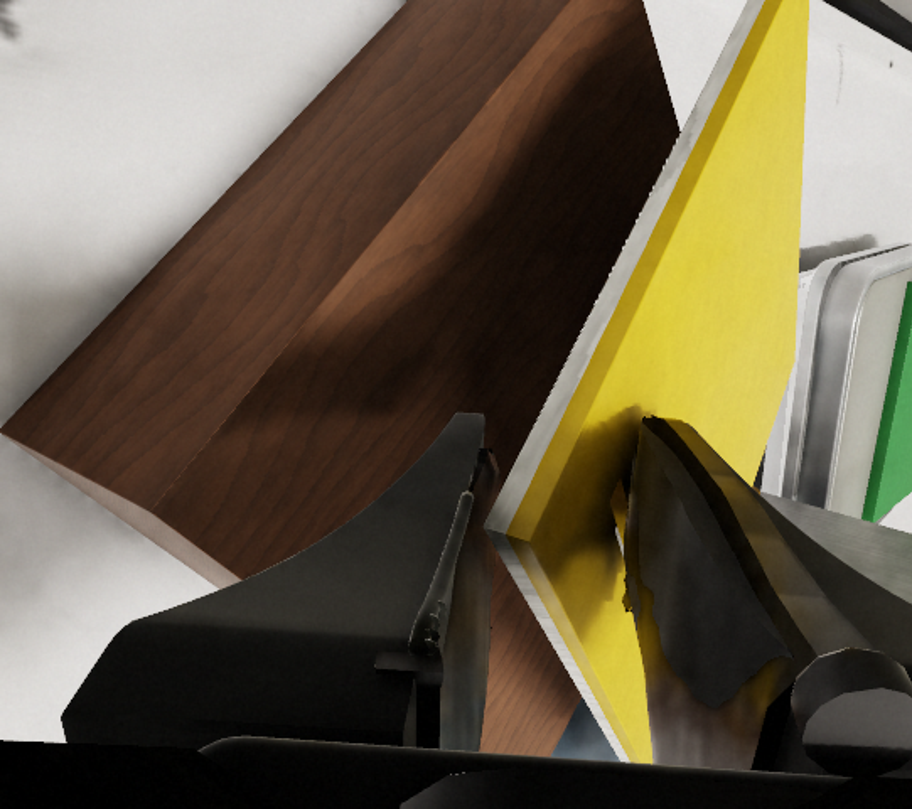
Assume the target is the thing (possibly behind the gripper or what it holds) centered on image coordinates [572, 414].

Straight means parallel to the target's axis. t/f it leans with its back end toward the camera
false

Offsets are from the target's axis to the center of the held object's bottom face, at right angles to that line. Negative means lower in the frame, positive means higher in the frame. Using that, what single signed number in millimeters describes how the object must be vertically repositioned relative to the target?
-7.8 mm

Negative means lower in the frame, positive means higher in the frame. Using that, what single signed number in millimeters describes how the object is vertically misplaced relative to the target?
+7.8 mm

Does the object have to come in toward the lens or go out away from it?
in

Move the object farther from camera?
No

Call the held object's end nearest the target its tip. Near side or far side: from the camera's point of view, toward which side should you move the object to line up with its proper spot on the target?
Near side
